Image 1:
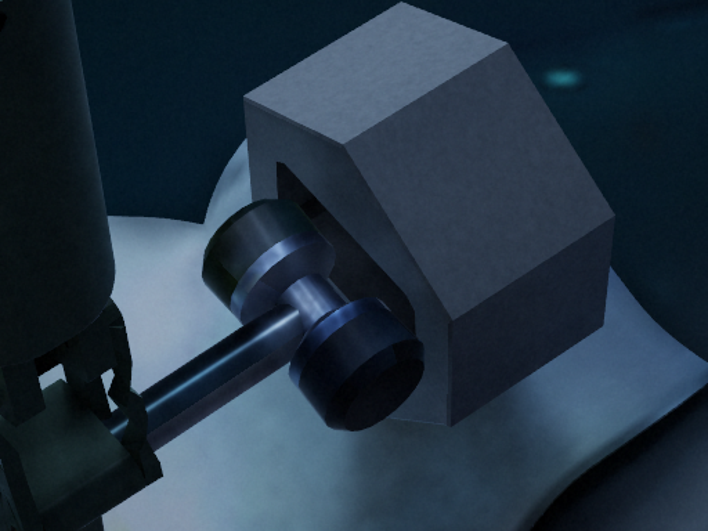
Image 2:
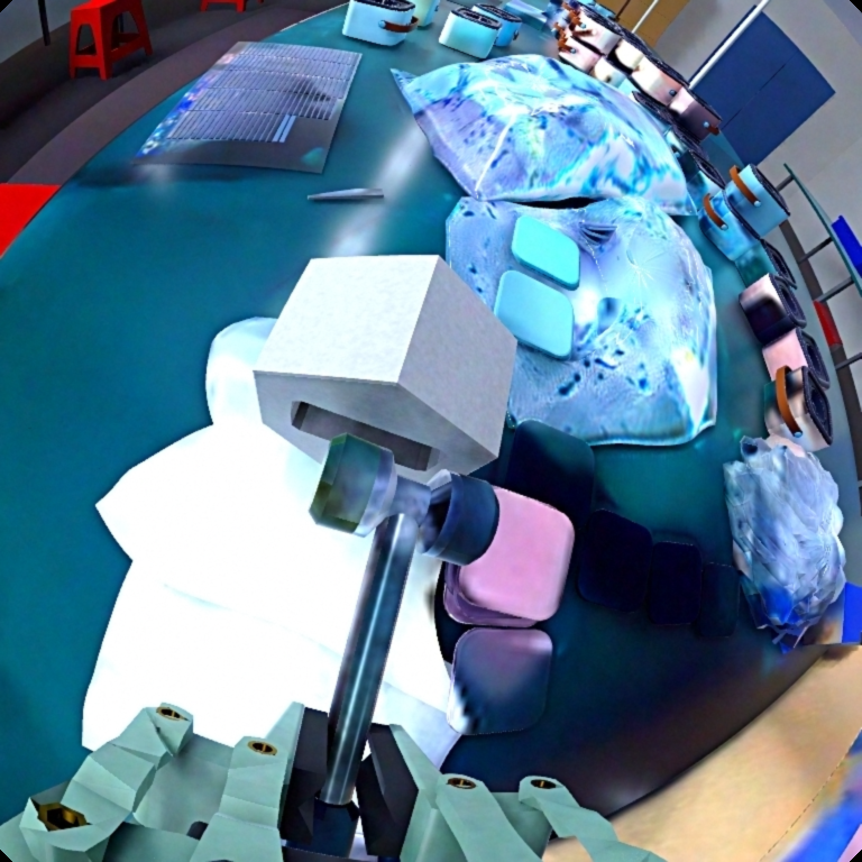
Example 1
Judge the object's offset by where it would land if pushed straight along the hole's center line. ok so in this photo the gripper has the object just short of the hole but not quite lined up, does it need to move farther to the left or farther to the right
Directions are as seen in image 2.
farther to the left
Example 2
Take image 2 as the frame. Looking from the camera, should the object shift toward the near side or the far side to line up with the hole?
Far side
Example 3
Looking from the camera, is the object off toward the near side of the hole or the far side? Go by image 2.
Near side
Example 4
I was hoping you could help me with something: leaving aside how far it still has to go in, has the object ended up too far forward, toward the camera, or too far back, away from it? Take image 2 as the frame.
forward
